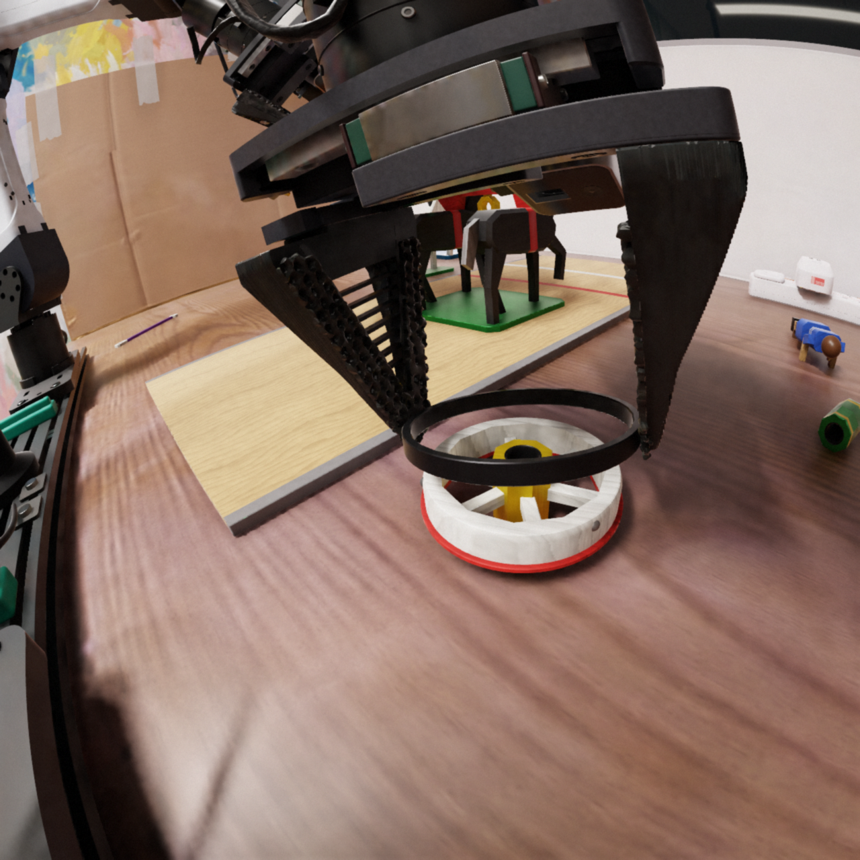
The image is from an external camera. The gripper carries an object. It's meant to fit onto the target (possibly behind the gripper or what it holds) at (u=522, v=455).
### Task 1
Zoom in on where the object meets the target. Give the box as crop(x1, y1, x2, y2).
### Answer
crop(360, 240, 740, 620)
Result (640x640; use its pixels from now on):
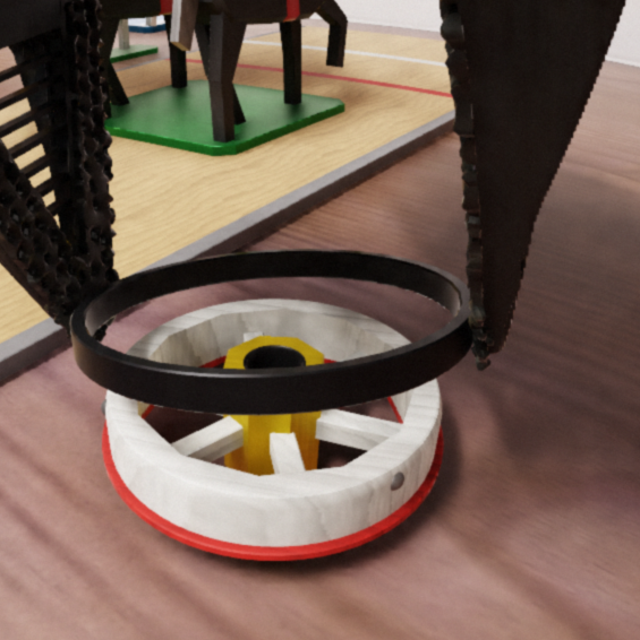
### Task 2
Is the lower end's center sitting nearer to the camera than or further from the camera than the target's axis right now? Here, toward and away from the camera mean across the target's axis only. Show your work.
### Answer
Lower end at (273, 327), target at (274, 362)
Gap along the axis ≈ 9.2 mm
Pushed straight on, it lands at (272, 369)
Its miss has a component of 6.6 px nearer to the camera
Scale that way ≈ 3.0 px/mm
Offset = 6.6 / 3.0 = 2.2 mm
Answer: nearer
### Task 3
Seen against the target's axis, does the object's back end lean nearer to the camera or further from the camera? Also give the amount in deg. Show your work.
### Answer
If it were straight, the object would be seen about 59° from end-on
It's seen about 71° from end-on
Its back end leans 71 - 59 = 12° further from the camera, so its lower end points nearer to the camera
Answer: further, 12°
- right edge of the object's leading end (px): (467, 318)
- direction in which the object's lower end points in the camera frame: [0.12, 0.95, 0.30]
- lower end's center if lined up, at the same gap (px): (274, 321)
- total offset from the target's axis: 2.2 mm
